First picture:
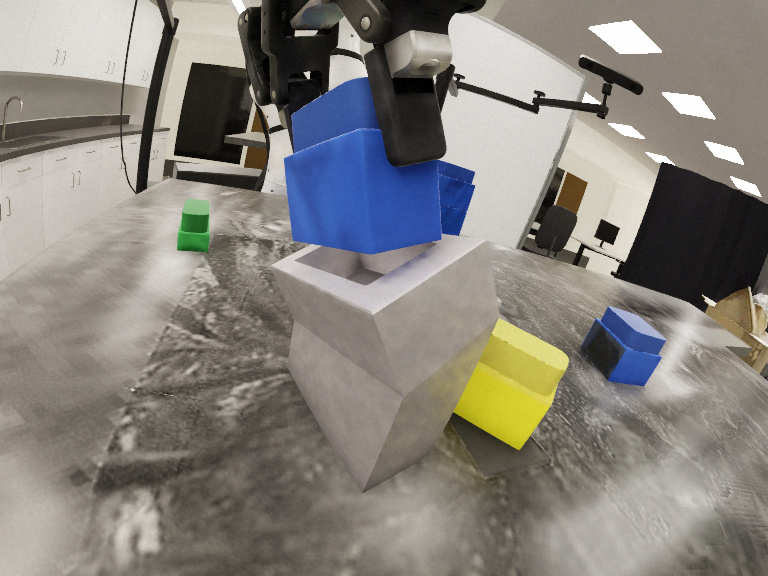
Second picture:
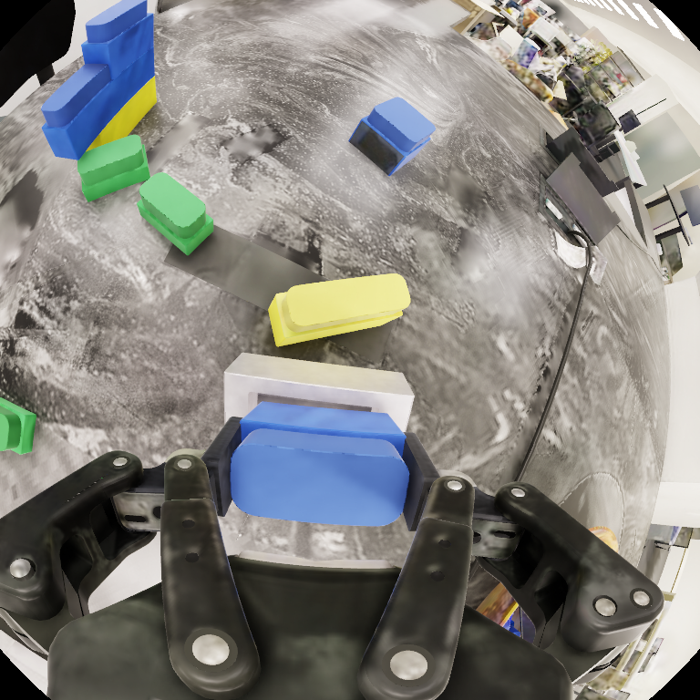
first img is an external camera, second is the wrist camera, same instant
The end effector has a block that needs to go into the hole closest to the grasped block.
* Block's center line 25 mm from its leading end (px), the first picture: (352, 176)

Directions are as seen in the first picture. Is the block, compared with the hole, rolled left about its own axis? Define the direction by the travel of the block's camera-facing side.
No

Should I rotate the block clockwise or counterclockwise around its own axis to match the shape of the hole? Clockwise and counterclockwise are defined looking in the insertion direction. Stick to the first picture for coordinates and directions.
Clockwise

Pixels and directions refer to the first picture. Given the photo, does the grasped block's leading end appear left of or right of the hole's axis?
Right

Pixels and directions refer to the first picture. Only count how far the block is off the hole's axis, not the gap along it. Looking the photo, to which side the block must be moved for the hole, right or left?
Left
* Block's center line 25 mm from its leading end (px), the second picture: (320, 456)
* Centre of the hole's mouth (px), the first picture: (356, 252)
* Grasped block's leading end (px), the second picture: (321, 438)

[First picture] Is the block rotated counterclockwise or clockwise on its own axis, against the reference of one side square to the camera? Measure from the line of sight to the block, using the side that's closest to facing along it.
Counterclockwise
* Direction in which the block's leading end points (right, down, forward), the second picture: [-0.06, -0.03, 1.00]
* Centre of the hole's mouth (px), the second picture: (310, 429)
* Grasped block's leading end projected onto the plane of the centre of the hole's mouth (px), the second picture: (322, 431)

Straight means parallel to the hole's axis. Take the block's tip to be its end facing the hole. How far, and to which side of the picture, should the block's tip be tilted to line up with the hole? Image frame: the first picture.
14° to the right

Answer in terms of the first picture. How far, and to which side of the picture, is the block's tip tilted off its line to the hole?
14° to the left

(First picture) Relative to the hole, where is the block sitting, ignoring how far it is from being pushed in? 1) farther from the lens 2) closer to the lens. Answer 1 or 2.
2
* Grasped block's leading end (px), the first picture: (358, 239)
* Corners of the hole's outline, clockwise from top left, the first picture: (293, 260), (349, 231), (438, 243), (366, 286)
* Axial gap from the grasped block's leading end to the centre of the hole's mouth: 7 mm
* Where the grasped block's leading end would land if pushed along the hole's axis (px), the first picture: (363, 254)

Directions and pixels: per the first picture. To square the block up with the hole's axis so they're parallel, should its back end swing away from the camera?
No

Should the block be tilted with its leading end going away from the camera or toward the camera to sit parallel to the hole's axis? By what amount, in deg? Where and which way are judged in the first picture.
7° away
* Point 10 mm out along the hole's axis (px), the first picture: (348, 230)
